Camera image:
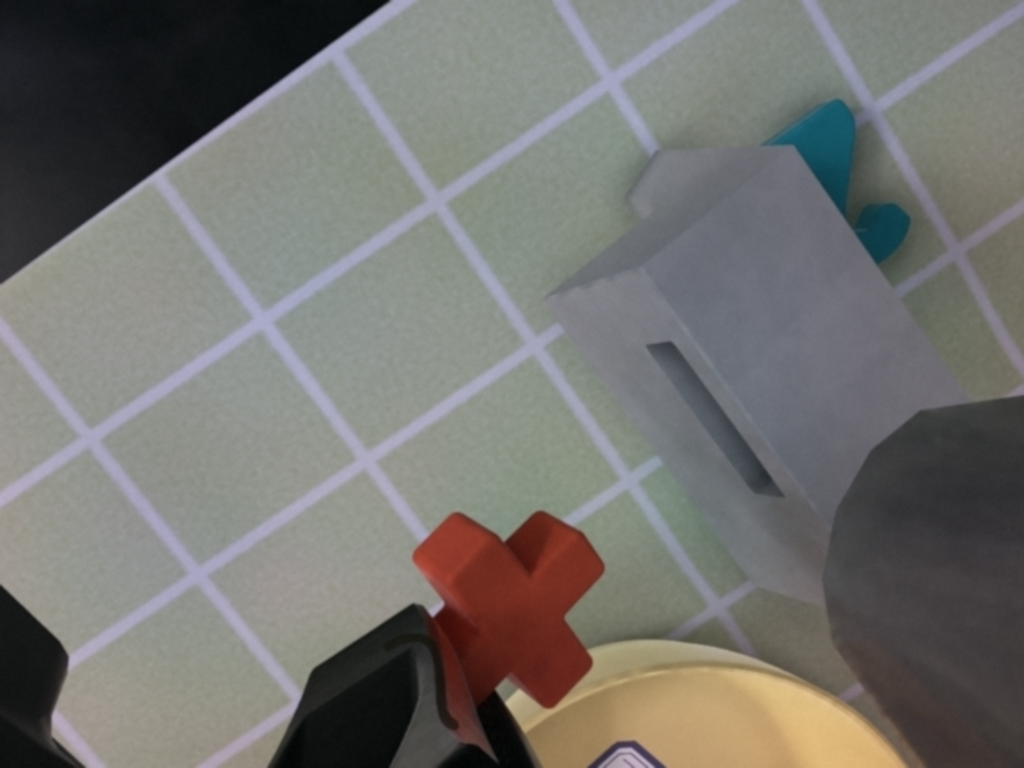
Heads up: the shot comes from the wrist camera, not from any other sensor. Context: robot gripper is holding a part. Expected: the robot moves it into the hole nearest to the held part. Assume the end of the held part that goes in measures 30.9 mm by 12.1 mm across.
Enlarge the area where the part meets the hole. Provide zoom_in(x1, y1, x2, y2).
zoom_in(370, 238, 900, 768)
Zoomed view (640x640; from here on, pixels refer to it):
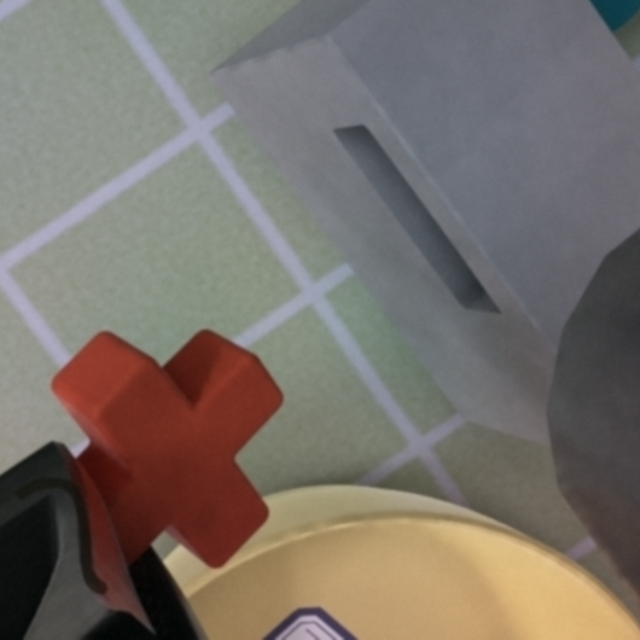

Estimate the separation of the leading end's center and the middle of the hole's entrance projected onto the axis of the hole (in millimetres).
30 mm

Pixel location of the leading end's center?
(247, 360)

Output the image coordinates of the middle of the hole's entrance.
(415, 219)

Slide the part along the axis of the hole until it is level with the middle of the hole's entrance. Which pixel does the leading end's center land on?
(413, 219)

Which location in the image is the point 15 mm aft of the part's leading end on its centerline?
(167, 442)

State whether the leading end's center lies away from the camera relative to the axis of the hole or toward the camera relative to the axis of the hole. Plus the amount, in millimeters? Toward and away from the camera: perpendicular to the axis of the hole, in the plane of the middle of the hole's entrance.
0 mm

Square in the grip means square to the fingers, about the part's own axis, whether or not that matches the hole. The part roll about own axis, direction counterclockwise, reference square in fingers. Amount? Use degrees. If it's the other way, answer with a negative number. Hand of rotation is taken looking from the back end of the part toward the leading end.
-7.9

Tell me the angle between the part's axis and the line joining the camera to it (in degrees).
77.7°

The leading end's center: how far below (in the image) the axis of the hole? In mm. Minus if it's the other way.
0

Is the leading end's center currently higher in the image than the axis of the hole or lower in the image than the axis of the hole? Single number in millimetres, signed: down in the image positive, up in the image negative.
0

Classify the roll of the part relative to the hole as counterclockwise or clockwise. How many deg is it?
clockwise, 21.6°

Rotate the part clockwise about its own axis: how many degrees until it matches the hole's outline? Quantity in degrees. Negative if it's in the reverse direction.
-21.6

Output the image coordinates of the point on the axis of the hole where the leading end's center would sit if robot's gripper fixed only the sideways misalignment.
(249, 361)

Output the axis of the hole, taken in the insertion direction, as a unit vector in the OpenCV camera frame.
[0.76, -0.61, 0.21]

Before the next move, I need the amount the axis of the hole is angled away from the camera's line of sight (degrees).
72.0°

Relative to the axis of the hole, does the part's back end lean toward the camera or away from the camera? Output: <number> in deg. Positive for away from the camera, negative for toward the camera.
-2.8

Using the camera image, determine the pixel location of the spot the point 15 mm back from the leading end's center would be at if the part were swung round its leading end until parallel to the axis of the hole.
(159, 434)

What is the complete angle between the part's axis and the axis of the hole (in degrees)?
6.3°
